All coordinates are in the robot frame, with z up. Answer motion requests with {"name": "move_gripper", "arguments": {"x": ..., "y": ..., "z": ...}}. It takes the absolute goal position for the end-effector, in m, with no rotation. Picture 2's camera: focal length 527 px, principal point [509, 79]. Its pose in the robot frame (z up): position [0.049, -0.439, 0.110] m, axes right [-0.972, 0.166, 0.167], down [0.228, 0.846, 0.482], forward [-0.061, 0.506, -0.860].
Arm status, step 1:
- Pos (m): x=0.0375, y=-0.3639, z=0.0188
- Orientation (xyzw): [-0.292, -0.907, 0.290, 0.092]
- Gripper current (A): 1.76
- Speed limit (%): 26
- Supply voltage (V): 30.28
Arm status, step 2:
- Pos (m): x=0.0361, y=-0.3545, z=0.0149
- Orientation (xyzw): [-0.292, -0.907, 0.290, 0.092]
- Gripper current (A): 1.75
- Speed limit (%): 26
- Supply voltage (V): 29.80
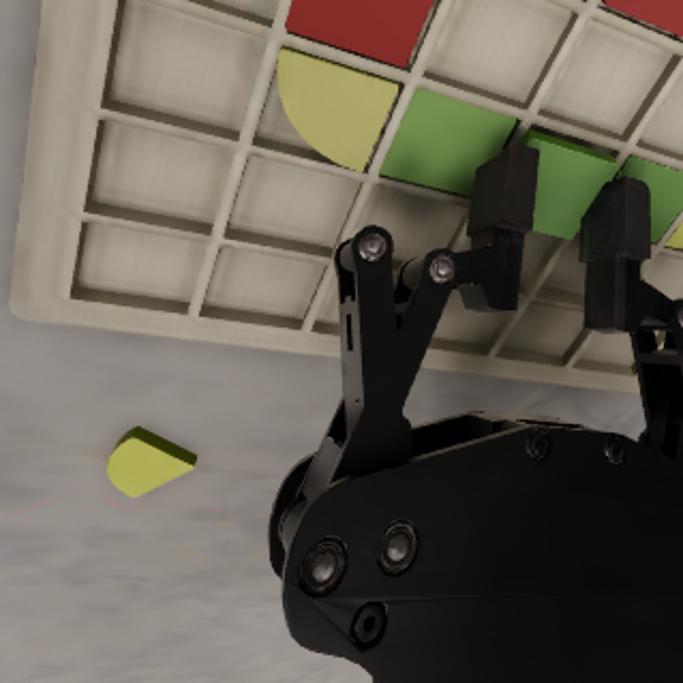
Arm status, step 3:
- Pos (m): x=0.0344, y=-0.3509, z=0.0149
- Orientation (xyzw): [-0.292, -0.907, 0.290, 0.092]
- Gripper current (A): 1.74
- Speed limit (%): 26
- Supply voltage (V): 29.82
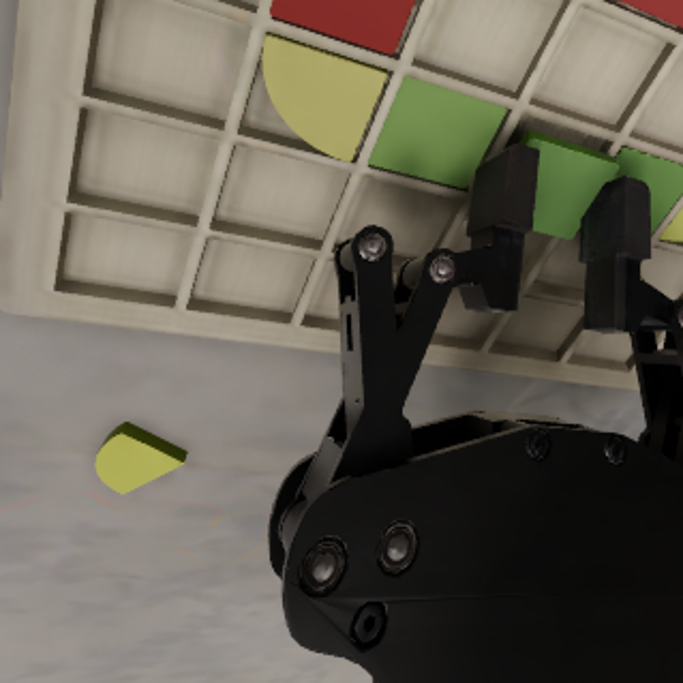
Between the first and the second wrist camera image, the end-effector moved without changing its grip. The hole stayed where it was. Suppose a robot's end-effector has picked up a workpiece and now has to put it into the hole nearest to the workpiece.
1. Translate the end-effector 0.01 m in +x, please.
{"name": "move_gripper", "arguments": {"x": 0.0444, "y": -0.3509, "z": 0.0149}}
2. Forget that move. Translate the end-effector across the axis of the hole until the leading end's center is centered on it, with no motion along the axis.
{"name": "move_gripper", "arguments": {"x": 0.0342, "y": -0.3526, "z": 0.0149}}
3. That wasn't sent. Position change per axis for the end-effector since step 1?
x=-0.0031, y=0.0130, z=-0.0039
